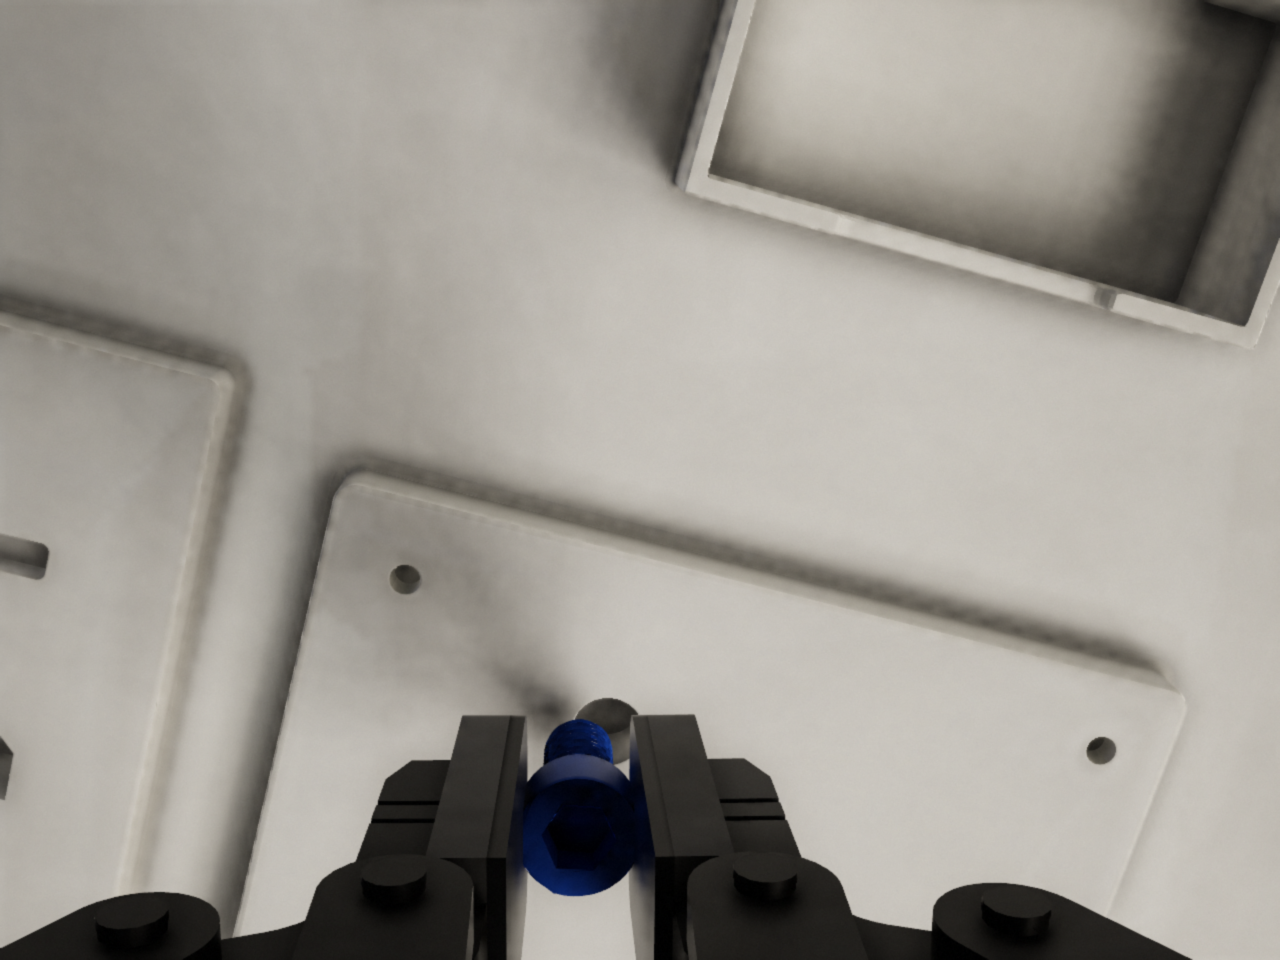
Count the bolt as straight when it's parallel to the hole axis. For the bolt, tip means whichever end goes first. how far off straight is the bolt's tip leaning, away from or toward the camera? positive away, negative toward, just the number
+7°

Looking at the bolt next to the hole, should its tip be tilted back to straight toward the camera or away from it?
Its tip should be tilted back toward the camera.

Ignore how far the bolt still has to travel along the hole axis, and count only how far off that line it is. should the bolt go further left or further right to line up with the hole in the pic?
further right

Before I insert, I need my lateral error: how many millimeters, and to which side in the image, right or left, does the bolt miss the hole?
3.5 mm, left

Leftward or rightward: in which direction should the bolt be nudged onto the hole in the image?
Rightward
